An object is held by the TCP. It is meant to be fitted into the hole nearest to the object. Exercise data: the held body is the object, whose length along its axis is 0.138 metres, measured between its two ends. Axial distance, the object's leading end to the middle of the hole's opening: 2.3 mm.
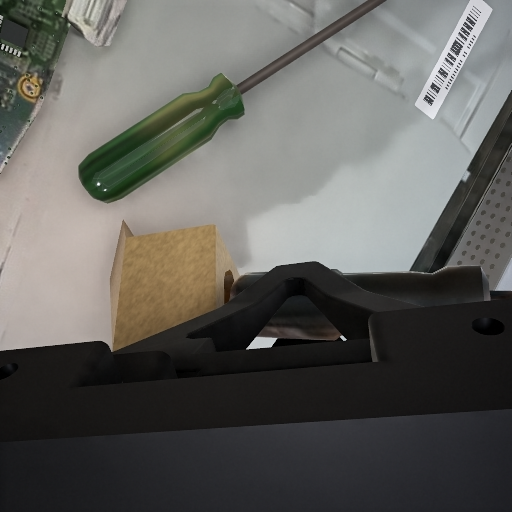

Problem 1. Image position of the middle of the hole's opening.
[232, 305]
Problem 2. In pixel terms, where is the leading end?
[236, 303]
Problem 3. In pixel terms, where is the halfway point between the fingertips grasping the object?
[302, 298]
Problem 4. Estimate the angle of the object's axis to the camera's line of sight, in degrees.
67.4
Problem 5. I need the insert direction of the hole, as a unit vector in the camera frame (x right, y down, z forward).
[-0.98, 0.14, 0.14]
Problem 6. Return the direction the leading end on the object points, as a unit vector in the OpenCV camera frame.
[-0.94, 0.04, 0.34]
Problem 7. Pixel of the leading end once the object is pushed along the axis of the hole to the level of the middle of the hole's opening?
[229, 304]
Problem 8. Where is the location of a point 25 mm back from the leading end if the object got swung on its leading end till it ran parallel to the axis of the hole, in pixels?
[310, 293]
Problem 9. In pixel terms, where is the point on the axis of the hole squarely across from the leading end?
[238, 304]
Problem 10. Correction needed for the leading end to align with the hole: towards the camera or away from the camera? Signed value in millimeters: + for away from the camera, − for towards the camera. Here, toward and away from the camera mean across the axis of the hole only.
+4.2
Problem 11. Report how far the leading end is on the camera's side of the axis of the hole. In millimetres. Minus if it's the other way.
+4.2
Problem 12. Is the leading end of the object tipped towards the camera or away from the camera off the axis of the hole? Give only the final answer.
away
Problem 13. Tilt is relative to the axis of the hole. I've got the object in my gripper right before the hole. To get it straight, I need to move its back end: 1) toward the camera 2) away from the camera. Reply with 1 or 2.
2
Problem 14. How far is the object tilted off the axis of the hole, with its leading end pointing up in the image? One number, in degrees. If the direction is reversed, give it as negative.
+6.4
